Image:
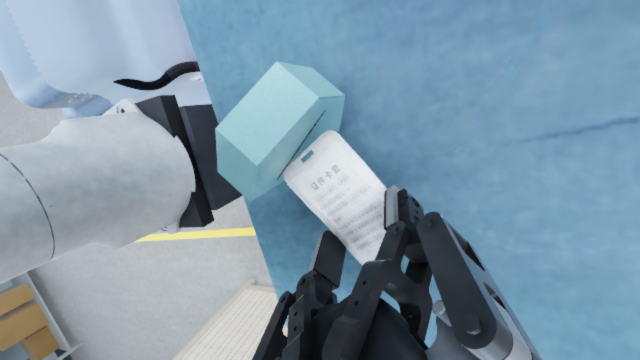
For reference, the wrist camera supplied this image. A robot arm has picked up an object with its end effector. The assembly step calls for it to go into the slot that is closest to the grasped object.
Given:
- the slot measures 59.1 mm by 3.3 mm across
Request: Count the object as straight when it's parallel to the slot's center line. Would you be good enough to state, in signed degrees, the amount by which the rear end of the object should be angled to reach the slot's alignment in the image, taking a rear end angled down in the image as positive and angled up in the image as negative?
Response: -6°
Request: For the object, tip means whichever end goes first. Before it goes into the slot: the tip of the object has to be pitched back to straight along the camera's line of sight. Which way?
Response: Away from the lens
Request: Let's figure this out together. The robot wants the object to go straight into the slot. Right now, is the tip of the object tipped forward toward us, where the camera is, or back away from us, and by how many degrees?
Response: Forward toward us, 8 degrees.
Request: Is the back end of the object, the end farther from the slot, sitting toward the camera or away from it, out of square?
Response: Away from it
